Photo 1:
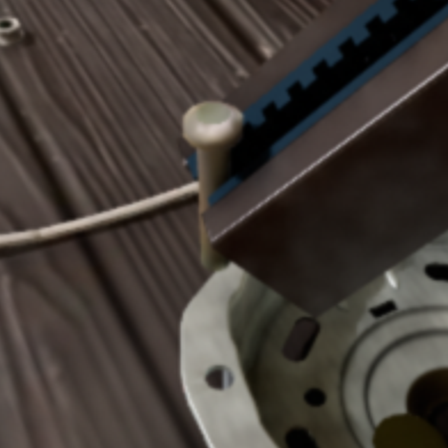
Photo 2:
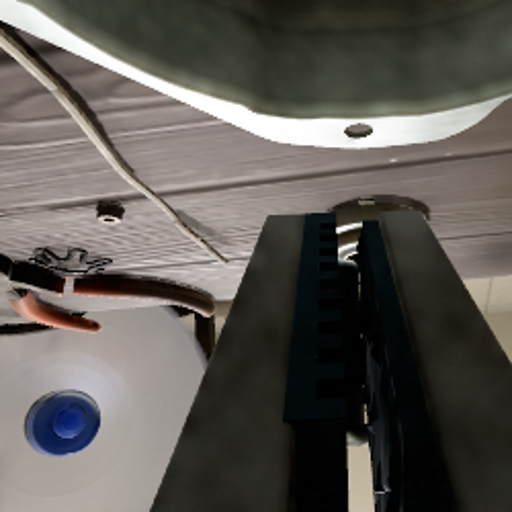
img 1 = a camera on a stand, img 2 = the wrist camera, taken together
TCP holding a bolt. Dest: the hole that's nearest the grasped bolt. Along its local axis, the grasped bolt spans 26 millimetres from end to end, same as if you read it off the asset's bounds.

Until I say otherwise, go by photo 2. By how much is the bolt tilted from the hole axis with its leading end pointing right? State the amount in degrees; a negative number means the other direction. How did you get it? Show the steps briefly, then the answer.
Leading end at (344, 262)
20 mm back along its center line: (349, 399)
If it were straight, that would be at (349, 399)
The difference has a component of 0.1 px left
At about 7.18 px/mm, that's 0.1 / 7.18 = 0.0 mm
Its tail end leans asin(0.0 / 20) = 0° that way
So: 0
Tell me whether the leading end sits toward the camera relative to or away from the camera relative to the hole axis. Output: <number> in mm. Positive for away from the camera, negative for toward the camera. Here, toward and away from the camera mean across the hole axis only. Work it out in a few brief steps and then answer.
Photo 2: leading end at (344, 262), hole at (358, 131)
Photo 1: leading end at (216, 263), hole at (219, 377)
Let g be the gap along the axis, d the offset away from photo 2's camera, and s the offset to the right in photo 2
s ≈ -3.1 mm
In photo 2 it looks 19.1 mm out along the axis: 0.85 g + 0.52 d + 0.01 s = 19.1
In photo 1 it looks -1.6 mm across the axis (right is positive): -0.94 d + 0.34 s = -1.6
Solving: g = 22.2 mm, d = 0.6 mm
So: 0.6
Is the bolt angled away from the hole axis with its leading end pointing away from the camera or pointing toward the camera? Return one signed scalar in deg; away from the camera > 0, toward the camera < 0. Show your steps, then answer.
If it were straight, the bolt would be seen about 72° from end-on
It's seen about 75° from end-on
Its tail end leans 75 - 72 = 3° away from the camera, so its leading end points toward the camera
So: -3
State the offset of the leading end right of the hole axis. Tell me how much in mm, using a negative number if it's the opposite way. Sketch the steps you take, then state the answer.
Leading end at (344, 262), hole at (358, 131)
Gap along the axis ≈ 22.2 mm
Pushed straight in, it lands at (339, 133)
Its miss has a component of 19.2 px left
Scale that way ≈ 6.12 px/mm
Offset = 19.2 / 6.12 = 3.1 mm
So: -3.1
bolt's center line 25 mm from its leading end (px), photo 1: (213, 120)
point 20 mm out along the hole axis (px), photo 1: (225, 289)
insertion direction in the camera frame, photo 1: [-0.03, 0.69, 0.72]
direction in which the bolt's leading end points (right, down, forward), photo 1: [0.02, 0.68, 0.73]
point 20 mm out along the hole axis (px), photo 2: (364, 246)
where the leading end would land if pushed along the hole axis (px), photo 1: (210, 362)
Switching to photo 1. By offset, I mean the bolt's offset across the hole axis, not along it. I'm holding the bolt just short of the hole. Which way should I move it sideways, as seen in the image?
Right.
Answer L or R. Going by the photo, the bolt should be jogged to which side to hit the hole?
R
